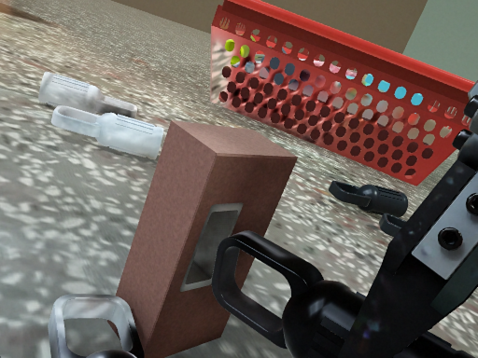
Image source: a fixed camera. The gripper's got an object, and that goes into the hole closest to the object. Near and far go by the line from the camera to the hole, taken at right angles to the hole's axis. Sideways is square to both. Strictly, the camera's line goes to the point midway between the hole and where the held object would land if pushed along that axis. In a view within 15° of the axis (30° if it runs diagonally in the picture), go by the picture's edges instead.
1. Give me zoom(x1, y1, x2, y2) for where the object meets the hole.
zoom(130, 78, 410, 358)
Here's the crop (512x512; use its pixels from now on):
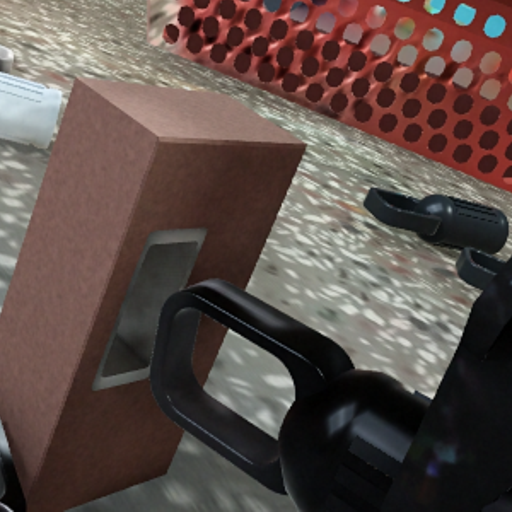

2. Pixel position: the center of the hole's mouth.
(148, 309)

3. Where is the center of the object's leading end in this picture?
(170, 333)

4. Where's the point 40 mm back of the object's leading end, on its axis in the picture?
(343, 443)

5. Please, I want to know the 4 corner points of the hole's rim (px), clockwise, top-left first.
(149, 244), (199, 240), (148, 367), (98, 378)

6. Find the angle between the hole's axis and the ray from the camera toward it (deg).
56°

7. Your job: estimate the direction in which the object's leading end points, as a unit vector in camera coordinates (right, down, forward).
[-0.74, -0.36, 0.56]

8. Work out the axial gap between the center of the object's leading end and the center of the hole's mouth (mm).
7.6 mm

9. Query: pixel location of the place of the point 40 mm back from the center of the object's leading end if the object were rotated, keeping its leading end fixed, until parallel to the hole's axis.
(320, 474)

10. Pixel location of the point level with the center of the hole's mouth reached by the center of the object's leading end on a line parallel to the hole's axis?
(147, 311)

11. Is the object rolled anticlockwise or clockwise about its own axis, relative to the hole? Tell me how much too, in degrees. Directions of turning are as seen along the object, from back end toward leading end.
Anticlockwise, 7°

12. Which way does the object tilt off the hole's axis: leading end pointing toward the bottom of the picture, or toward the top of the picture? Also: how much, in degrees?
Down, 9°

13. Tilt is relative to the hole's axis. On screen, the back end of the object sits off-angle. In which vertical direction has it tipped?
Up
